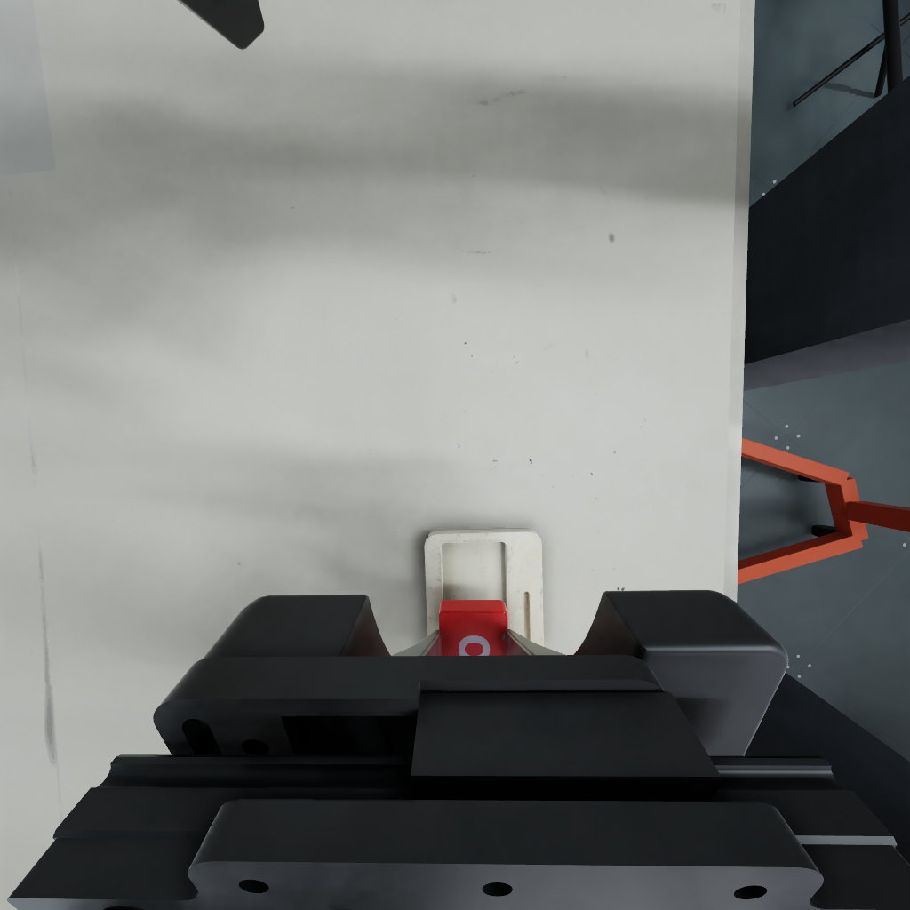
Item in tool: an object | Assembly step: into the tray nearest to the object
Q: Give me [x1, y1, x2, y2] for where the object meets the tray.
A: [330, 520, 560, 750]
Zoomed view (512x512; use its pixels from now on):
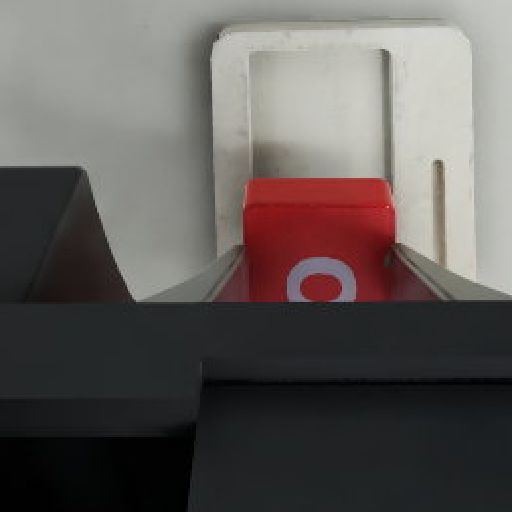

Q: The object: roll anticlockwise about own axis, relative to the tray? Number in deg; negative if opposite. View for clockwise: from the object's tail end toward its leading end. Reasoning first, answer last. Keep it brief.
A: Across its leading end, its midline runs from [247, 244] to [390, 245]
Matched to the tray, that would run from [247, 246] to [390, 243]
So it's rolled about 1° clockwise
Final answer: -1

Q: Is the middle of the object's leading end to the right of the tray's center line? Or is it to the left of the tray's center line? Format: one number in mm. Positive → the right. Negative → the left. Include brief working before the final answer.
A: Leading end at [318, 245], tray at [323, 194]
Gap along the axis ≈ 12.1 mm
Pushed straight in, it lands at [317, 214]
Its miss has a component of 7.1 px to the left
Scale that way ≈ 4.21 px/mm
Offset = 7.1 / 4.21 = 1.7 mm
Final answer: -1.7

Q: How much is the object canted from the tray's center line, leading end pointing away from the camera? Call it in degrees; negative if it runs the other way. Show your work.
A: If it were straight, the object would be seen about 32° from end-on
It's seen about 36° from end-on
Its tail end leans 36 - 32 = 4° further from the camera, so its leading end points nearer to the camera
Final answer: -4

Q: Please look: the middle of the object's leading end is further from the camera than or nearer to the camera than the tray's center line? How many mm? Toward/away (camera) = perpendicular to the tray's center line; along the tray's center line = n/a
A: further, 4.8 mm

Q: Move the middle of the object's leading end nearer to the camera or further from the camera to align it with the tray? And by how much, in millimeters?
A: nearer, 4.8 mm

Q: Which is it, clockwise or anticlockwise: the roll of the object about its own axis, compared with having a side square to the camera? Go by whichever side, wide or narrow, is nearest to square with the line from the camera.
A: clockwise

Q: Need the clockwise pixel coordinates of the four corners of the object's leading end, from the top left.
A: [245, 177], [390, 177], [389, 311], [248, 310]

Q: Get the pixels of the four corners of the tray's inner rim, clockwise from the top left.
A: [246, 51], [392, 48], [399, 334], [255, 335]

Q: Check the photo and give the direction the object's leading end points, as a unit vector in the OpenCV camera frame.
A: [0.02, -0.12, 0.99]

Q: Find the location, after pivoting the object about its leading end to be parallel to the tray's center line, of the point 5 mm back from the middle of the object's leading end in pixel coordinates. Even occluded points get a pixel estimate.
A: [318, 259]

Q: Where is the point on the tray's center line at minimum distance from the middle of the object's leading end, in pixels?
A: [325, 223]
